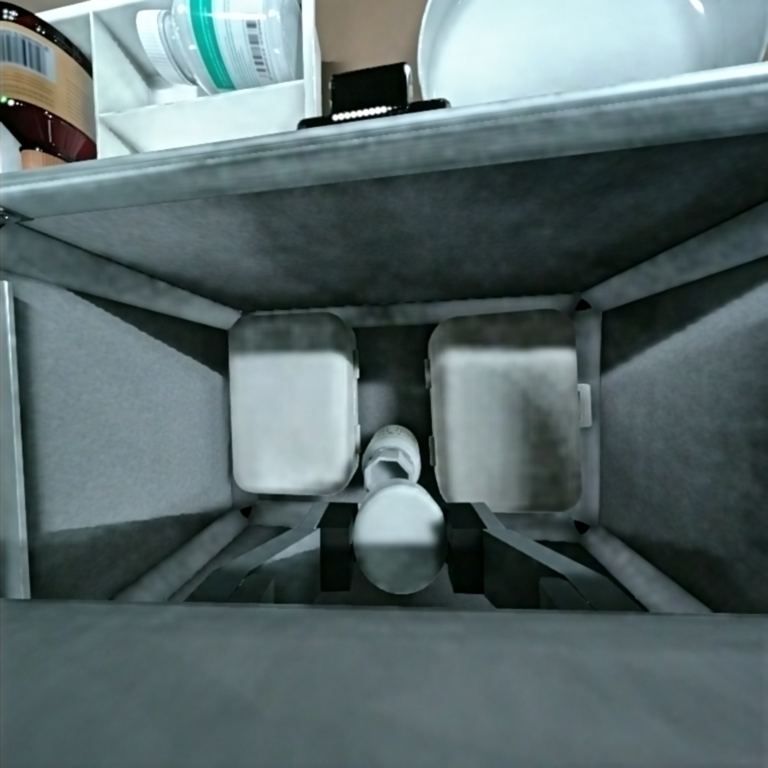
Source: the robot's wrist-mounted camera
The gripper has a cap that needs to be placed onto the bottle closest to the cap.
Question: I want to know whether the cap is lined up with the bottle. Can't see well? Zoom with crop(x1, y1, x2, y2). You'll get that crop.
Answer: crop(330, 430, 490, 590)
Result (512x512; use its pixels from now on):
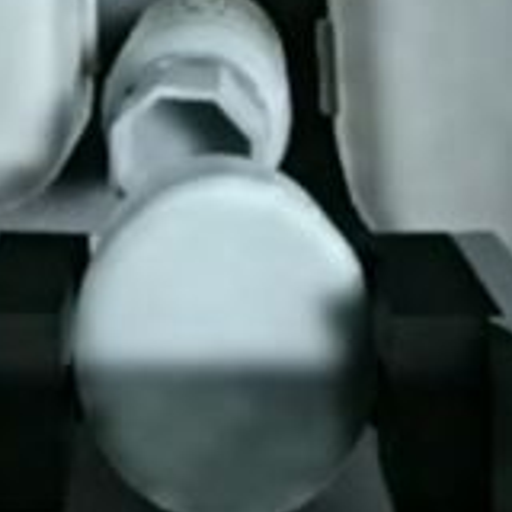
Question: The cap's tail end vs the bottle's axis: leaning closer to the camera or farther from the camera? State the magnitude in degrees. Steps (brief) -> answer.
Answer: Leading end at (218, 293)
10 mm back along its center line: (223, 327)
If it were straight, that would be at (213, 356)
The difference has a component of 27.3 px closer to the camera
At about 9.72 px/mm, that's 27.3 / 9.72 = 2.8 mm
Its tail end leans asin(2.8 / 10) = 16° that way, so its leading end points farther from the camera
Answer: closer, 16°
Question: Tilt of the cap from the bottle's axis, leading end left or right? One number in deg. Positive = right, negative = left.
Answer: -3
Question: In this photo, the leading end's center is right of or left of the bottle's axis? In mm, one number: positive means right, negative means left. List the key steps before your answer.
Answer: Leading end at (218, 293), bottle at (185, 163)
Gap along the axis ≈ 25.9 mm
Pushed straight on, it lands at (226, 184)
Its miss has a component of 43.8 px right
Scale that way ≈ 6.74 px/mm
Offset = 43.8 / 6.74 = 6.5 mm
Answer: +6.5
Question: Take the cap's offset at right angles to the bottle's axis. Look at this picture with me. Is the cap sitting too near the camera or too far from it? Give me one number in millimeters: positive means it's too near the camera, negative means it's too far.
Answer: -2.0 mm
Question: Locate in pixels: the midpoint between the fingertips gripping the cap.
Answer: (220, 288)
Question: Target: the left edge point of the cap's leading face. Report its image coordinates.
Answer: (90, 270)
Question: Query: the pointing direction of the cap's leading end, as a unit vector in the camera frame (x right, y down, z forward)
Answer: [0.01, 0.24, 0.97]
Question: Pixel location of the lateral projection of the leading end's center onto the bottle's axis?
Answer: (164, 265)
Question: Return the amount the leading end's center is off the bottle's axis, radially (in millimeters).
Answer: 6.8 mm
